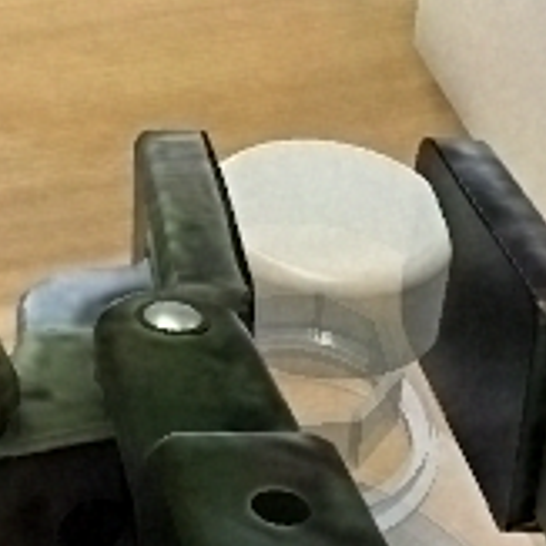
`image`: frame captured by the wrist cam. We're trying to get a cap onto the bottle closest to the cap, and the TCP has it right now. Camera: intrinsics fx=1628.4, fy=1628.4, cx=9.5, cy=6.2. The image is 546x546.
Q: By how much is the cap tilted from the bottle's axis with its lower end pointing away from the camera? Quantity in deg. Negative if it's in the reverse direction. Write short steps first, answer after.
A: If it were straight, the cap would be seen about 44° from end-on
It's seen about 53° from end-on
Its rear end leans 53 - 44 = 9° further from the camera, so its lower end points nearer to the camera
So: -9
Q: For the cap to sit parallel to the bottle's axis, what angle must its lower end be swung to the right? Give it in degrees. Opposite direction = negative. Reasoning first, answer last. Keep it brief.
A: Lower end at (314, 295)
10 mm back along its center line: (325, 213)
If it were straight, that would be at (320, 223)
The difference has a component of 3.9 px to the right
At about 10.47 px/mm, that's 3.9 / 10.47 = 0.4 mm
Its rear end leans asin(0.4 / 10) = 2° that way, so its lower end points to the left
So: +2
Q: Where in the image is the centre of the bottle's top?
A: (304, 351)
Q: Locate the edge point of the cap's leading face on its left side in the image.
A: (188, 277)
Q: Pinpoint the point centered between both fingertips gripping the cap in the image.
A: (304, 213)
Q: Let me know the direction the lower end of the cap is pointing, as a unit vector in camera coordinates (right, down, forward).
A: [-0.02, 0.89, 0.46]
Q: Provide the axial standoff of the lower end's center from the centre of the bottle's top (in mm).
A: 8.0
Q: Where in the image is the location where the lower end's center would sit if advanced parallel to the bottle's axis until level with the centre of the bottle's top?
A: (309, 350)
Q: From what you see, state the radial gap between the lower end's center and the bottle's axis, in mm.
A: 0.5
